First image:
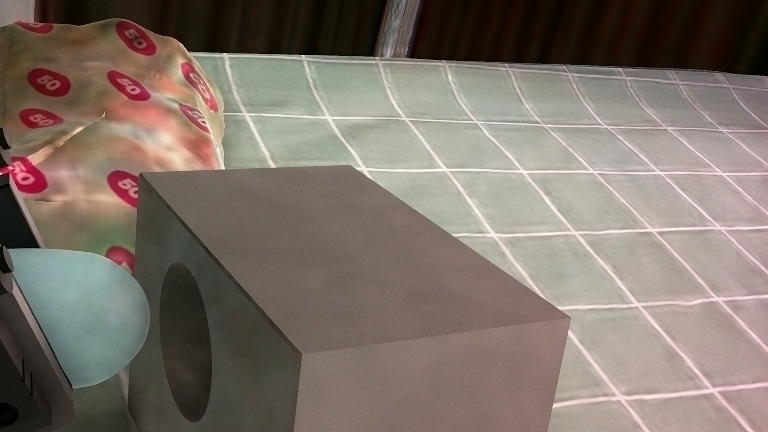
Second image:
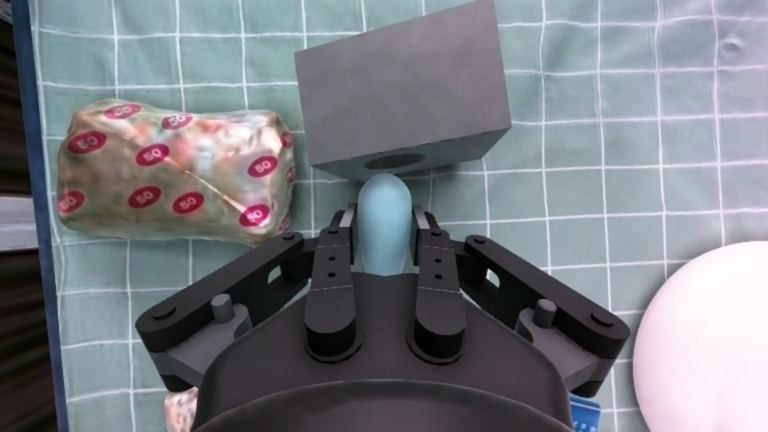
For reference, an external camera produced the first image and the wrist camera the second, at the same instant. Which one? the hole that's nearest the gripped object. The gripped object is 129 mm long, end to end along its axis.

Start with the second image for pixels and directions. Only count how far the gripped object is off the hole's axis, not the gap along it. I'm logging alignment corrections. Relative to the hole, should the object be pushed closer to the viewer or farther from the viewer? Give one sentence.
It should be pushed farther from the viewer.

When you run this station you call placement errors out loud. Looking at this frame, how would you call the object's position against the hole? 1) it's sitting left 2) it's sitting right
1

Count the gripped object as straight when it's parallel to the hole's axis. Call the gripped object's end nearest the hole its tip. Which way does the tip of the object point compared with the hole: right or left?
Right

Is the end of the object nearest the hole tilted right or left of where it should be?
right

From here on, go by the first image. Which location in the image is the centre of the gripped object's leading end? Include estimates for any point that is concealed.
[149, 317]

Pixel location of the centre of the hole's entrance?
[183, 342]

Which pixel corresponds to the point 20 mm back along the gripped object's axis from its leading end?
[56, 318]

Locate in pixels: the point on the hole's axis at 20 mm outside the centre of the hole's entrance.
[94, 352]

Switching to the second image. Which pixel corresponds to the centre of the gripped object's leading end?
[384, 173]

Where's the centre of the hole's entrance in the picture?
[394, 162]

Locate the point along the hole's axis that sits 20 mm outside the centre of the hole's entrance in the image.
[399, 195]

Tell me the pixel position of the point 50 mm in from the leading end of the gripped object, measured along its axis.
[384, 259]

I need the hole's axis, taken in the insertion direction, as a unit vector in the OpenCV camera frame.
[-0.14, -0.99, 0.00]

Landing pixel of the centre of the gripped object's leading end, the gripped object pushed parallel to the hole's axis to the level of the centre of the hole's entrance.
[383, 162]

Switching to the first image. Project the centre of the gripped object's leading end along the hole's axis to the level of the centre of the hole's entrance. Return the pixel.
[176, 314]

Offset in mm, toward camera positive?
-4 mm

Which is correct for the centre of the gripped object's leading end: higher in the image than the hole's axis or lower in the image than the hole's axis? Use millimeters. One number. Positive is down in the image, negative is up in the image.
-6
